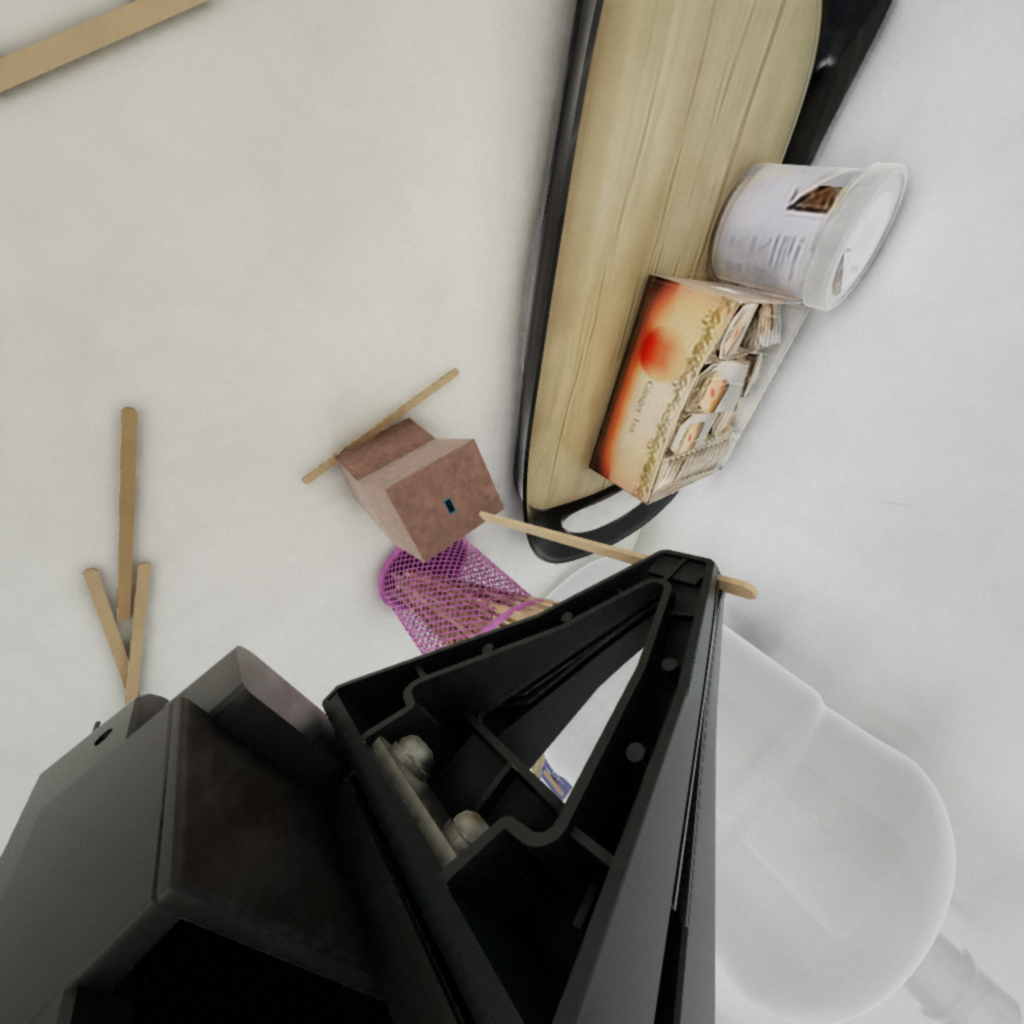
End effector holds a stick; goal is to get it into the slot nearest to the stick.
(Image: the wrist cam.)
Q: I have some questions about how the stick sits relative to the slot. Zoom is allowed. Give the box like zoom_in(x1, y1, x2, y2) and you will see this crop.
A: zoom_in(430, 460, 540, 570)
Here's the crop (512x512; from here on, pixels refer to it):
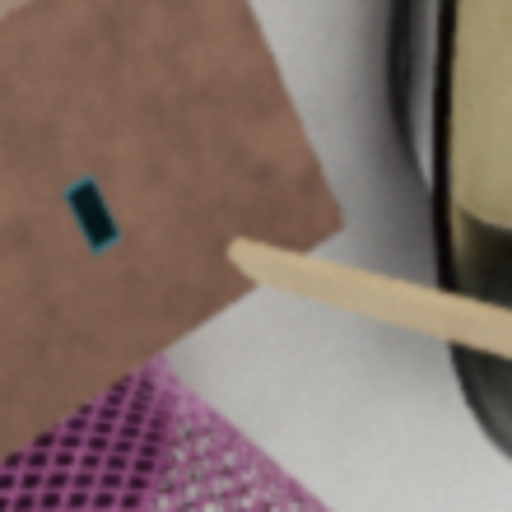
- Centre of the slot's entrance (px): [92, 214]
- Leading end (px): [239, 258]
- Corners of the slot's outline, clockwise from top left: [67, 195], [91, 180], [117, 234], [94, 249]
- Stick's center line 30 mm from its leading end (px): [442, 315]
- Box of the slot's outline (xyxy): [67, 180, 117, 249]
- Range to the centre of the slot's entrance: 20.2 cm
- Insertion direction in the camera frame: [-0.56, -0.14, 0.82]
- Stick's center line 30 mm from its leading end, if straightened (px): [438, 317]
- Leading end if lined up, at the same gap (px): [243, 259]
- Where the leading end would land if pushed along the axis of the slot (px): [89, 213]

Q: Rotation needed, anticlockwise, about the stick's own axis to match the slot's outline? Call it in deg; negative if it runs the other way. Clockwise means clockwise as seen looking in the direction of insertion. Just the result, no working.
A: -16
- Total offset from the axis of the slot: 0.3 mm
